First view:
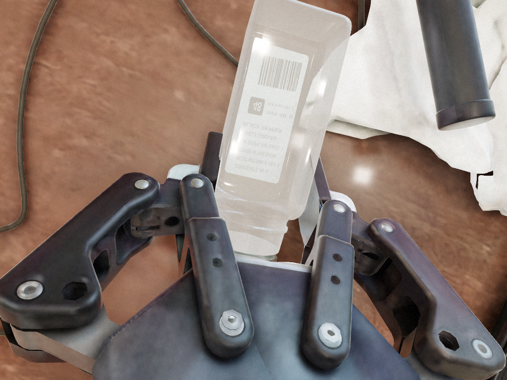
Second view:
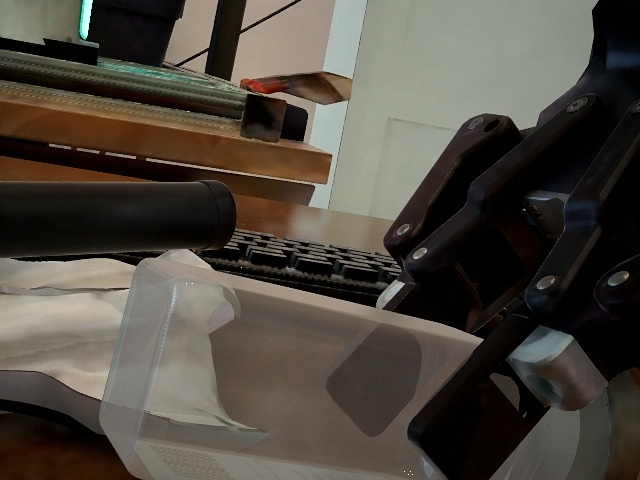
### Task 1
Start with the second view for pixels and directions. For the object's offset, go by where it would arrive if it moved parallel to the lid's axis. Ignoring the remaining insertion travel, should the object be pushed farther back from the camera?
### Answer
No.
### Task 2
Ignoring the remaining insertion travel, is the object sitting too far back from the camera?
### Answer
Yes.
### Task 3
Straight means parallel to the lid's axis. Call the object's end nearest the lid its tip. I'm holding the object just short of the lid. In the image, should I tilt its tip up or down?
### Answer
Up
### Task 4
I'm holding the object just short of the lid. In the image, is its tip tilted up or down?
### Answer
Down
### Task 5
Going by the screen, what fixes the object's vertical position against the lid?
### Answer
Bring it higher
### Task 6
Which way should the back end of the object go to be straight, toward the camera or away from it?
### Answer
Away from the camera, by 3°.
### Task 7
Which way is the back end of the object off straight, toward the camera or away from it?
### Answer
Toward the camera, by 3°.
